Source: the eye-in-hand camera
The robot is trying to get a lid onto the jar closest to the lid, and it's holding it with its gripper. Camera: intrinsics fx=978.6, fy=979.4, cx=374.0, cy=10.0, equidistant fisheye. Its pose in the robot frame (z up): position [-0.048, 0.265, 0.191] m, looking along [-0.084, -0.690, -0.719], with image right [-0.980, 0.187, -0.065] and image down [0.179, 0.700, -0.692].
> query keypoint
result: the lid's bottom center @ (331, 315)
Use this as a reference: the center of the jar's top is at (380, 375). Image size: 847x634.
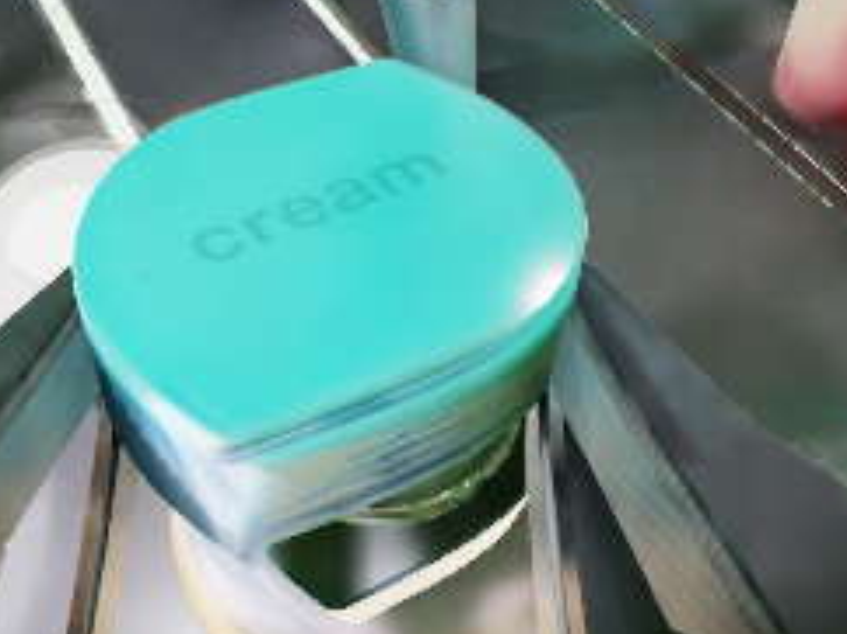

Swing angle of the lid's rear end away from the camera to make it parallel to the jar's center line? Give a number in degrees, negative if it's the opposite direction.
-18
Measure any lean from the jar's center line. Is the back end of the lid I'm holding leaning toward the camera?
No.
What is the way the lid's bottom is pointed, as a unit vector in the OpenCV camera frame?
[-0.01, 0.89, 0.45]
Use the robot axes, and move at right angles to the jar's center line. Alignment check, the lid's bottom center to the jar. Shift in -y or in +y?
-y
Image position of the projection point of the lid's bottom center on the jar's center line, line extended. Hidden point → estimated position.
(366, 287)
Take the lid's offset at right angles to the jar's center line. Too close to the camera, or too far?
Too close.
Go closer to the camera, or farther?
Farther.
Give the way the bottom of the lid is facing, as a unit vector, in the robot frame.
[0.13, 0.31, -0.94]
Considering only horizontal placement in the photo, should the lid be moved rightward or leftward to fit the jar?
It should be moved rightward.
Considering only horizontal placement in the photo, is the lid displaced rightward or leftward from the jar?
It's displaced leftward.
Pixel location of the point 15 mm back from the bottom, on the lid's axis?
(328, 203)
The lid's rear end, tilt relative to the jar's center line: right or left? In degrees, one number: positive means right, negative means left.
7
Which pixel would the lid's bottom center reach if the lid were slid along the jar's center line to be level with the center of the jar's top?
(351, 399)
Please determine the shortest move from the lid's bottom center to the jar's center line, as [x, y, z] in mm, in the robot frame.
[-4.3, -2.5, 0.0]
